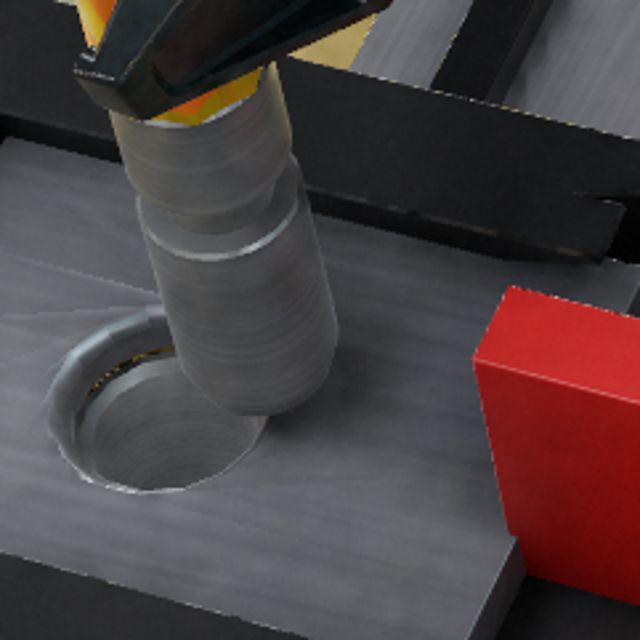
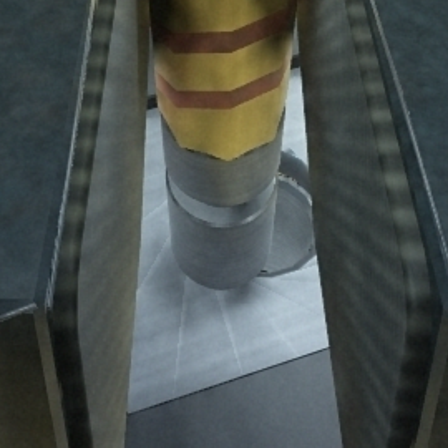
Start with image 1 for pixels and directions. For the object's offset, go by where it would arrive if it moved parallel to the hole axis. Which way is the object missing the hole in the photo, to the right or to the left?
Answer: It's missing it to the right.
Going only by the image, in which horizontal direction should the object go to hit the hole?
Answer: Leftward
